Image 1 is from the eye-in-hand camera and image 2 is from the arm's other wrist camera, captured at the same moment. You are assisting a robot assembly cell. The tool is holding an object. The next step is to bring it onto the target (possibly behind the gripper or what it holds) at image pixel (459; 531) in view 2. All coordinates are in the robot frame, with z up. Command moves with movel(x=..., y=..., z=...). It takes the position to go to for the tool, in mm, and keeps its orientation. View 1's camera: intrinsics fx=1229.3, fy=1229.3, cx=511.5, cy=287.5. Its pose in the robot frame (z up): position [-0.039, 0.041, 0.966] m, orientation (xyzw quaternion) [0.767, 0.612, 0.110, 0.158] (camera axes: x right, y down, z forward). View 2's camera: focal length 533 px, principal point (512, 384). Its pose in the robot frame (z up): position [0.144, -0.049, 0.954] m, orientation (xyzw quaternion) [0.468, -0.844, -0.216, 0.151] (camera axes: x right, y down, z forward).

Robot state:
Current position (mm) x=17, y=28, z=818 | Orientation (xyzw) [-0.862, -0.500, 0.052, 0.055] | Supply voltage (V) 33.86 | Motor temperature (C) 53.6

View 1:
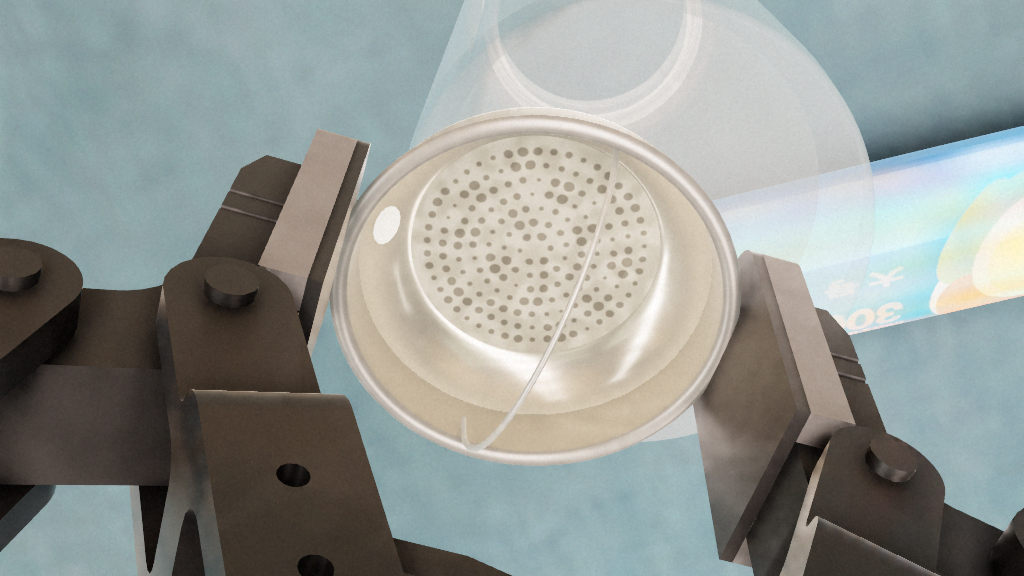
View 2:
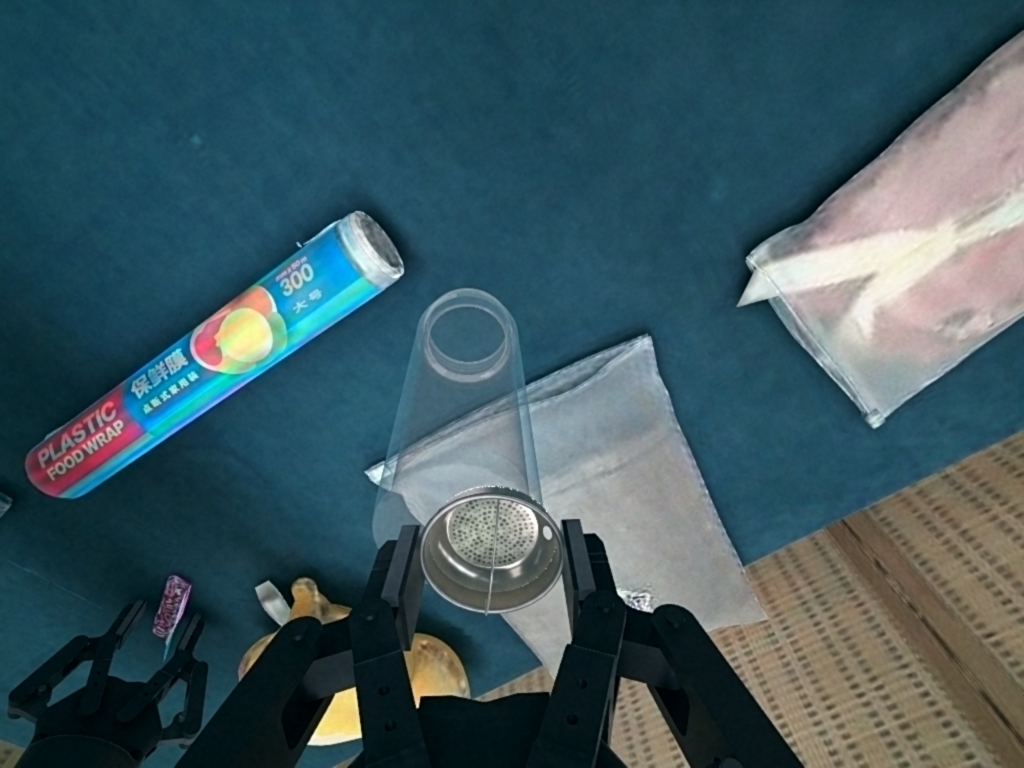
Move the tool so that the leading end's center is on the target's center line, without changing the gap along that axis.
movel(x=20, y=42, z=818)

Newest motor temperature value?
53.6 C

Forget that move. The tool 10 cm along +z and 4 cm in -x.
movel(x=-23, y=28, z=918)
